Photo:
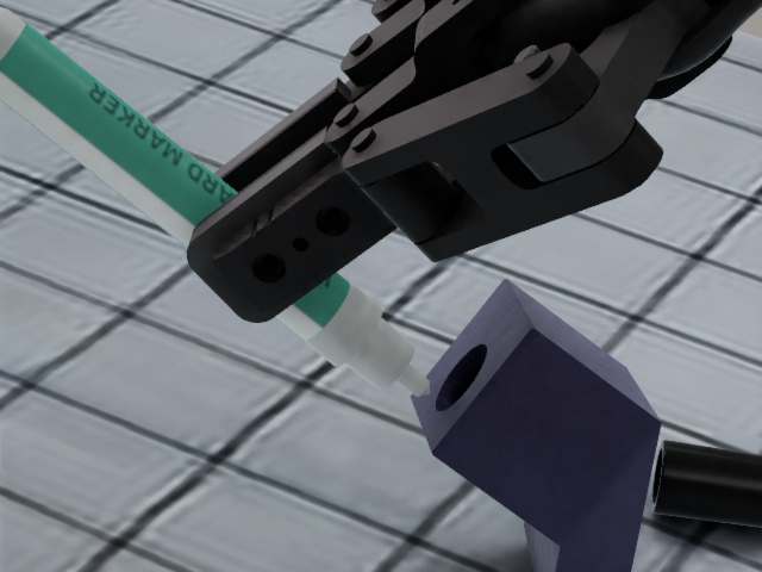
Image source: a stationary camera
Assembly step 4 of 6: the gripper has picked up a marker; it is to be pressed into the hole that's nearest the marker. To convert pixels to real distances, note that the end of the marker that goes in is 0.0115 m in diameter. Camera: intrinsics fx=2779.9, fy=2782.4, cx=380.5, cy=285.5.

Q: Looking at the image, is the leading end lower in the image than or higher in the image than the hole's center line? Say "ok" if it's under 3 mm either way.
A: lower
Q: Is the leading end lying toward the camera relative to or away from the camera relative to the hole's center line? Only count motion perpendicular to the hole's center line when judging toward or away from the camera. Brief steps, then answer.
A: Leading end at (430, 394), hole at (461, 377)
Gap along the axis ≈ 2.3 mm
Pushed straight in, it lands at (439, 400)
Its miss has a component of 4.3 px away from the camera
Scale that way ≈ 1.48 px/mm
Offset = 4.3 / 1.48 = 2.9 mm
So: away
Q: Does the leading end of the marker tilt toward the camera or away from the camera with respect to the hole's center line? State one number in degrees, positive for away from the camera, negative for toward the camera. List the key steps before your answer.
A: If it were straight, the marker would be seen about 73° from end-on
It's seen about 72° from end-on
Its rear end leans 73 - 72 = 1° toward the camera, so its leading end points away from the camera
So: 1
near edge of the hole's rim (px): (471, 384)
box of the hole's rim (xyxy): [435, 344, 487, 411]
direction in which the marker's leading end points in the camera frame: [0.75, 0.60, 0.27]
